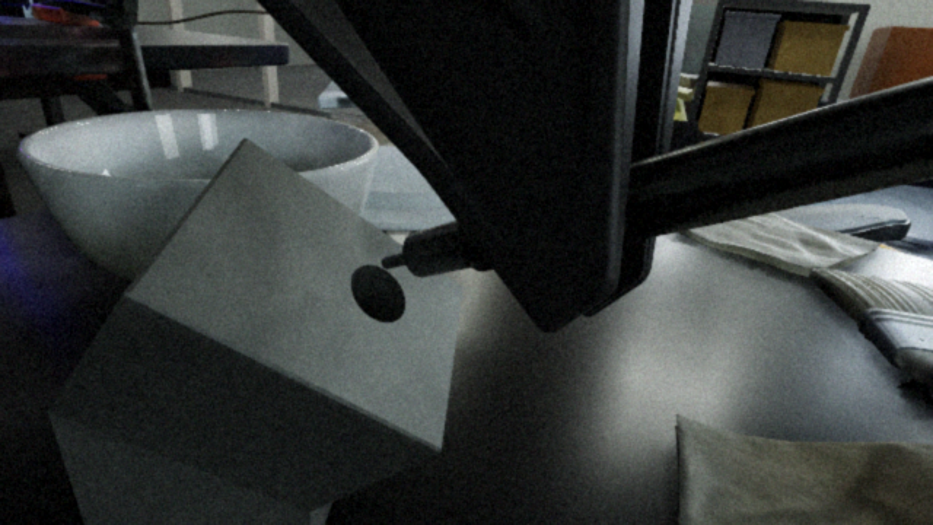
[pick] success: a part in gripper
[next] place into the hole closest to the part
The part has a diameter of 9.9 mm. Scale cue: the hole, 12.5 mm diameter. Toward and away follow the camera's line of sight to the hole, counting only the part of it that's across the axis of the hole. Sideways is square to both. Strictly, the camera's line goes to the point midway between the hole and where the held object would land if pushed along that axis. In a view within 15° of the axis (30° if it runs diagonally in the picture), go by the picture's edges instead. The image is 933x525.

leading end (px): (383, 263)
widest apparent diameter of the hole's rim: 65 px
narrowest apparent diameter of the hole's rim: 45 px
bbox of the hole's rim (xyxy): [350, 264, 405, 322]
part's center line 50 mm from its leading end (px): (653, 196)
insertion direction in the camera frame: [-0.66, 0.49, 0.56]
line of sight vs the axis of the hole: 46.4°
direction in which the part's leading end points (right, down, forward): [-0.77, 0.17, 0.62]
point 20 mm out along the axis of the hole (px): (446, 238)
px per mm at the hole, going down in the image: 5.3
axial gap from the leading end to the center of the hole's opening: 5.9 mm
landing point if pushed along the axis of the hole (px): (365, 279)
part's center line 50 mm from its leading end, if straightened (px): (605, 73)
